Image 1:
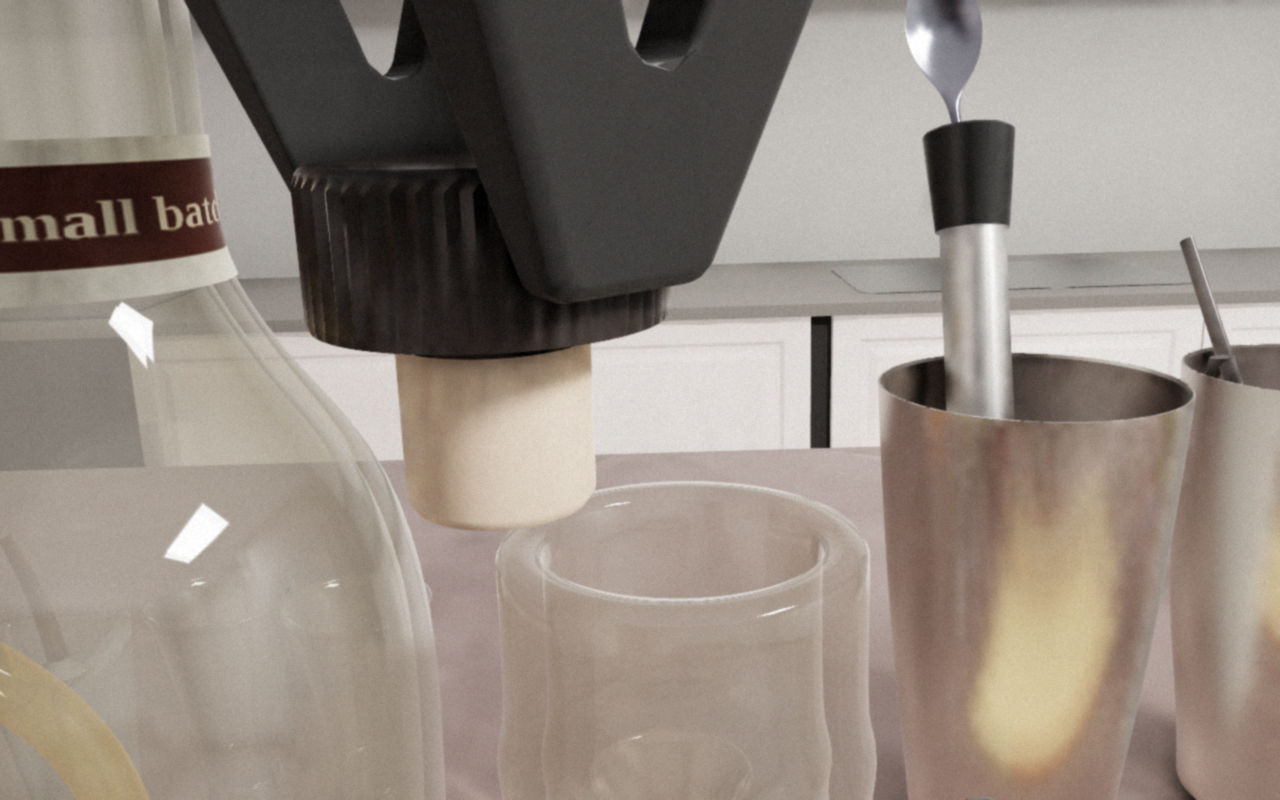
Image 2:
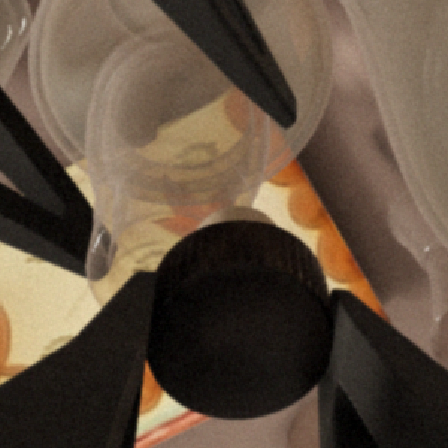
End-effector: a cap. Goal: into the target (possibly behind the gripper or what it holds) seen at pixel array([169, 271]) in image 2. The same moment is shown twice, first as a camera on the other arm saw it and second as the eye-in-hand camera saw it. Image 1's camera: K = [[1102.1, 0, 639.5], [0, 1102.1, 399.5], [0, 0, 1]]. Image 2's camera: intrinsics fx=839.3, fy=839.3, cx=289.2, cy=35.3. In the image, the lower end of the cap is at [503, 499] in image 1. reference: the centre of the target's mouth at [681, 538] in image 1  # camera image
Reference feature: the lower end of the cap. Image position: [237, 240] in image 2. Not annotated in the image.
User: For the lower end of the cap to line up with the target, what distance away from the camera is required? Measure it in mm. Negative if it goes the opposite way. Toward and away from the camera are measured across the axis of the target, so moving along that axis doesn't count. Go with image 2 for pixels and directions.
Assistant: 8.4
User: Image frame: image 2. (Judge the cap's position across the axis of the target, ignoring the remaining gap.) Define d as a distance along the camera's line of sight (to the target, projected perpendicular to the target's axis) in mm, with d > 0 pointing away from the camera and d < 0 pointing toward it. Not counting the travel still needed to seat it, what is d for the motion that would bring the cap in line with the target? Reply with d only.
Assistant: 8.4
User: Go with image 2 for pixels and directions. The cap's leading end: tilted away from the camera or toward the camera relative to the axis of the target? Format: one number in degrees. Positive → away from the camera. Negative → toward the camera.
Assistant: 0
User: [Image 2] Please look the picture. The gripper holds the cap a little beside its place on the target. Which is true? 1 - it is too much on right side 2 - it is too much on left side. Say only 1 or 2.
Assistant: 1
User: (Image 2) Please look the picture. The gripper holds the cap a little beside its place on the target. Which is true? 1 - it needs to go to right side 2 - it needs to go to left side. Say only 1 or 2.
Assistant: 2
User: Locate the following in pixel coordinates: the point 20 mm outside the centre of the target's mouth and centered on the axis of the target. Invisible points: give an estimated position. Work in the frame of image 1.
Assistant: [675, 293]
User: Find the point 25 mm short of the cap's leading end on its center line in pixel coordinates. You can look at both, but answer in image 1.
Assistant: [484, 190]
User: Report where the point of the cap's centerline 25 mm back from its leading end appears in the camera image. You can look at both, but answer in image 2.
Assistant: [240, 337]
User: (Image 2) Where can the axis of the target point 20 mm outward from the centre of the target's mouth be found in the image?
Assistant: [164, 347]
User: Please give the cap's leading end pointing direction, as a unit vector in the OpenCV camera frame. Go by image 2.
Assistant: [-0.08, -0.34, 0.94]
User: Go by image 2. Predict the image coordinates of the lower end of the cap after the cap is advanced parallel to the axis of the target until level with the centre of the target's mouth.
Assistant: [236, 230]
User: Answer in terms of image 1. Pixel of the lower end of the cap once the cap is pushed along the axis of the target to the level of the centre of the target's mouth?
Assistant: [505, 535]
